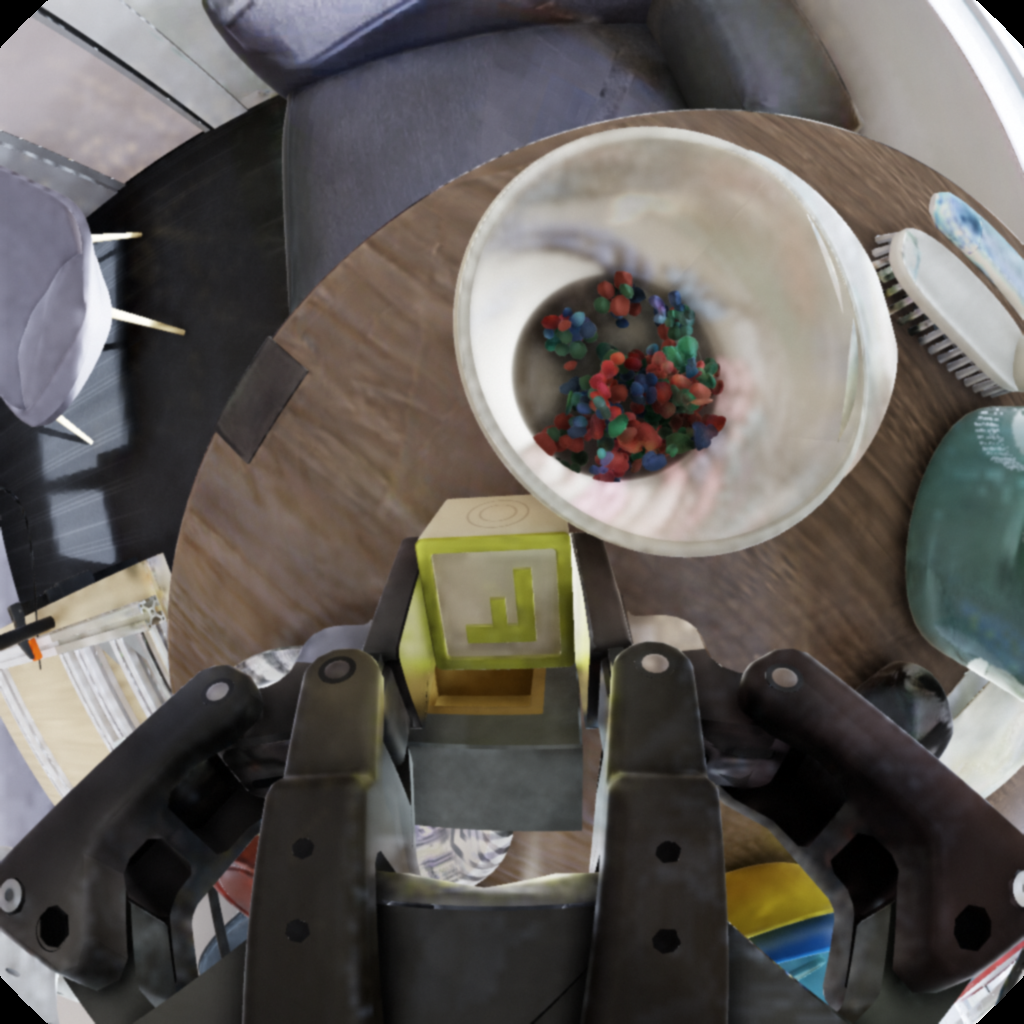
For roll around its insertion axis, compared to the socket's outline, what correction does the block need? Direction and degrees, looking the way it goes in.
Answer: Clockwise 2°

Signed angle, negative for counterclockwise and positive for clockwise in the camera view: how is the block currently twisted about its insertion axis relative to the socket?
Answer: -2°

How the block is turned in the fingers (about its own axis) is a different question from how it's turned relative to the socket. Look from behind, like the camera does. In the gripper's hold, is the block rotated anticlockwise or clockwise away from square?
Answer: It's rotated clockwise by 3 degrees.

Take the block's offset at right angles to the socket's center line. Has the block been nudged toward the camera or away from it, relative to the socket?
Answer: Toward it

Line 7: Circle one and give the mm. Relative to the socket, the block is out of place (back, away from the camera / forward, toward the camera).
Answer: Forward, toward the camera, 3.3 mm

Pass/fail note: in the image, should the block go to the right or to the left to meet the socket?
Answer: To the left

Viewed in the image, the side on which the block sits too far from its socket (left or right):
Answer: Right

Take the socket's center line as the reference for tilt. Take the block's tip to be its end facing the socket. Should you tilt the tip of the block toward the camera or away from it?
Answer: toward
